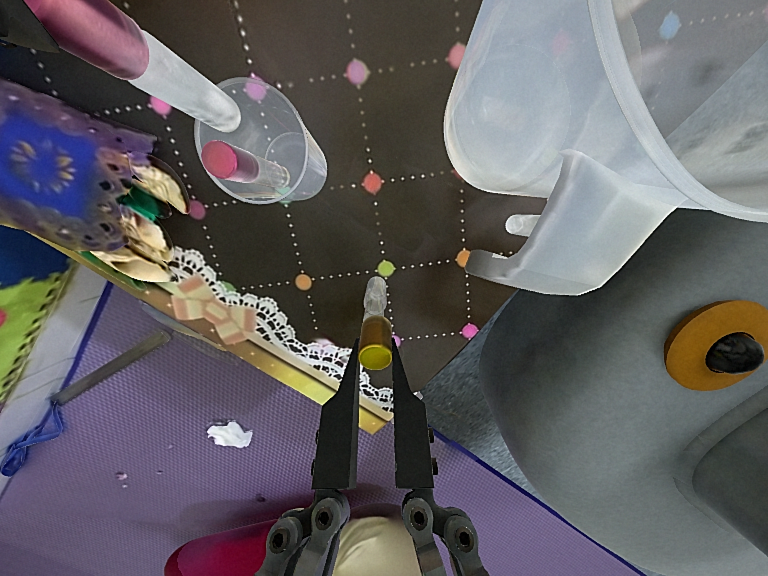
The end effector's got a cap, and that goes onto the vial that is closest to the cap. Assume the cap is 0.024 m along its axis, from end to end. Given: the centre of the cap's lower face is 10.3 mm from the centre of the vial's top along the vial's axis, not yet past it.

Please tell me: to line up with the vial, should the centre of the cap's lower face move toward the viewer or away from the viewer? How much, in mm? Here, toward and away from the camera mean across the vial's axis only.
0 mm
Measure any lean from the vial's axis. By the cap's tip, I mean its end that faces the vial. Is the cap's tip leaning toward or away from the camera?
It's leaning toward the camera.
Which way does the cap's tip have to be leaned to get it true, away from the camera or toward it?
Away
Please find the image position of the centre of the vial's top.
(373, 320)
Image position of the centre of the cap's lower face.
(376, 327)
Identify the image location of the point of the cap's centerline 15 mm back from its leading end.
(375, 346)
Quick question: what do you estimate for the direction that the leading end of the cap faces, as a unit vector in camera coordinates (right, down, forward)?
[0.00, -0.49, 0.87]
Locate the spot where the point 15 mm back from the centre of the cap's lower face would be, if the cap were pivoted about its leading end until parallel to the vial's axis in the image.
(376, 341)
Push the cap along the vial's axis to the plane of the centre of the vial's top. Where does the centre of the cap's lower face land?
(377, 319)
